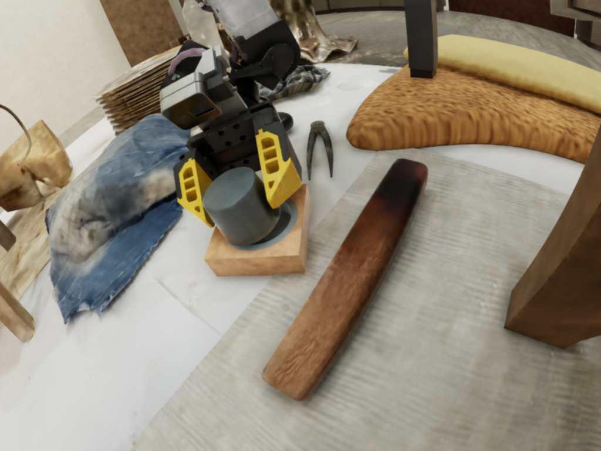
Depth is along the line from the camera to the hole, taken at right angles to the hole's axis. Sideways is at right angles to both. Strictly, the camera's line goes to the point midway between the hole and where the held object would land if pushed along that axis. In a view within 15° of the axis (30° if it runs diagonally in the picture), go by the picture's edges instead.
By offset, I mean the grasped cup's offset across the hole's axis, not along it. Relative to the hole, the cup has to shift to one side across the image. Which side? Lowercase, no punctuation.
right
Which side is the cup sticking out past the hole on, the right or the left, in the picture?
left
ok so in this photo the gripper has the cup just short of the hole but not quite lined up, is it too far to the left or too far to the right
too far to the left
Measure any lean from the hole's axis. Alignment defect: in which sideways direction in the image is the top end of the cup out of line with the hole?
Left
